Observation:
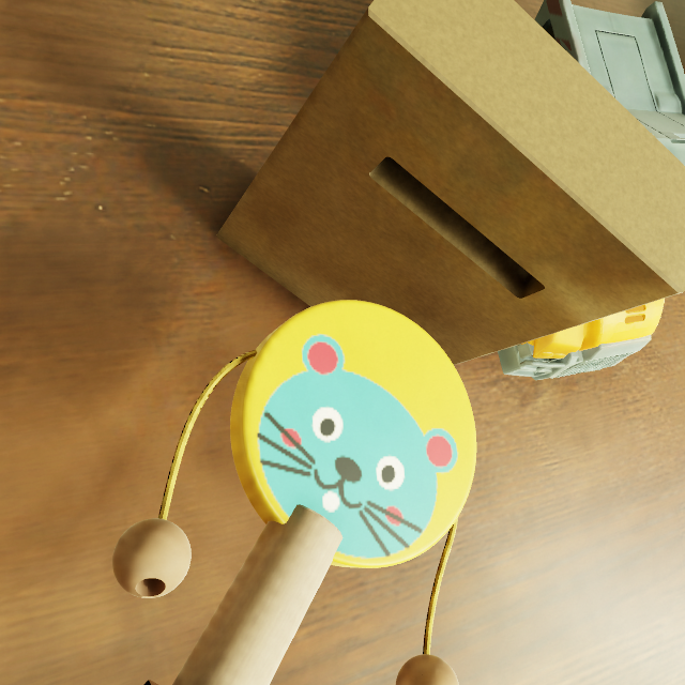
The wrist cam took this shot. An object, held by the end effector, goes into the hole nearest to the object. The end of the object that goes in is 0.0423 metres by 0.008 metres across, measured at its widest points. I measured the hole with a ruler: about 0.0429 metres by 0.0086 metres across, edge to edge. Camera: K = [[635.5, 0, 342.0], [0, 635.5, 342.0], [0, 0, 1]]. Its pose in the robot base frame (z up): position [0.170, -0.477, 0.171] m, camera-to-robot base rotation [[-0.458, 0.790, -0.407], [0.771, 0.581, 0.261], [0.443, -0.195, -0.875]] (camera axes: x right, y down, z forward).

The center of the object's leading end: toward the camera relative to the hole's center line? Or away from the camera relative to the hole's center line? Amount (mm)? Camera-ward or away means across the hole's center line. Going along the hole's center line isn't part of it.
15.2 mm away
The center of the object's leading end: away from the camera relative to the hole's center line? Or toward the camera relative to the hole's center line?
away
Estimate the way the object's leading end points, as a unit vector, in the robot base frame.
[-0.99, 0.05, -0.09]
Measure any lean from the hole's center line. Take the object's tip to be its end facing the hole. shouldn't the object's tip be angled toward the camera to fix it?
yes
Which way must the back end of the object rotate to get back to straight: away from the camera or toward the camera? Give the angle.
Away from the camera, 6°
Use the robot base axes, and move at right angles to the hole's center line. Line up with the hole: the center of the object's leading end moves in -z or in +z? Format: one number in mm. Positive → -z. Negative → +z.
-13.5
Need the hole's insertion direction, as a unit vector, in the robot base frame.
[-1.00, 0.00, 0.00]
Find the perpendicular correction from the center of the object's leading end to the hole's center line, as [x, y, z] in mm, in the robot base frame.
[0.0, -7.2, 13.5]
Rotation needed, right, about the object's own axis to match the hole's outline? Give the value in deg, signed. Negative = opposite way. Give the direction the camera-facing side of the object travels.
-1
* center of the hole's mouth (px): (458, 232)
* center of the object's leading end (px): (413, 333)
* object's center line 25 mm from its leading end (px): (362, 426)
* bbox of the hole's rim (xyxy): [367, 155, 547, 299]
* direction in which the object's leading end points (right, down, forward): [0.45, -0.74, 0.50]
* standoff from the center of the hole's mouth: 17.6 mm
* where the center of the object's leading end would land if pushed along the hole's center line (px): (445, 272)
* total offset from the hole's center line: 15.3 mm
